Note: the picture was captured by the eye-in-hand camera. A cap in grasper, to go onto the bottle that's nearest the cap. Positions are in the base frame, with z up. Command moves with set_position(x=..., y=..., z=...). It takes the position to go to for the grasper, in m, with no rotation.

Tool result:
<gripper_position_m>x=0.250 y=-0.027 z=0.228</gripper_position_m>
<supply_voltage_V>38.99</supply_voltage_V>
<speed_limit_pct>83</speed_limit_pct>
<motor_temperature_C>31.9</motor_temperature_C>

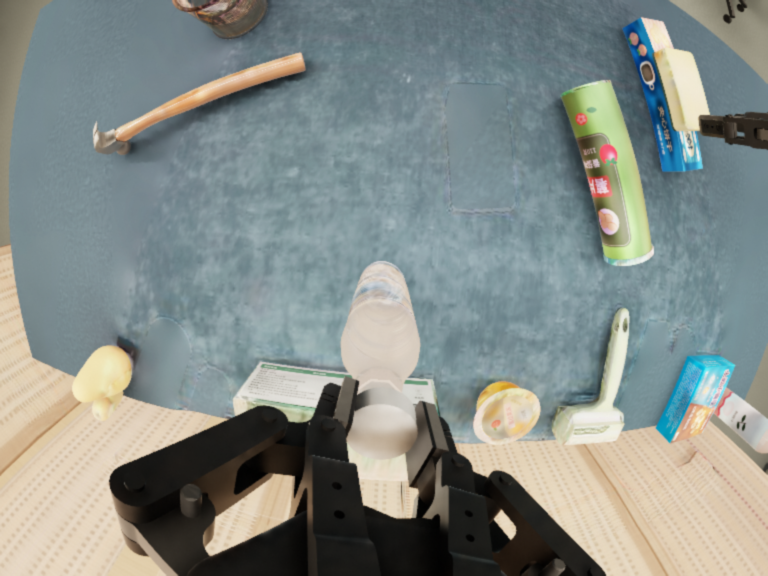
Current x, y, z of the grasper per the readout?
x=0.250 y=-0.027 z=0.228
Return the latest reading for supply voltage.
38.99 V
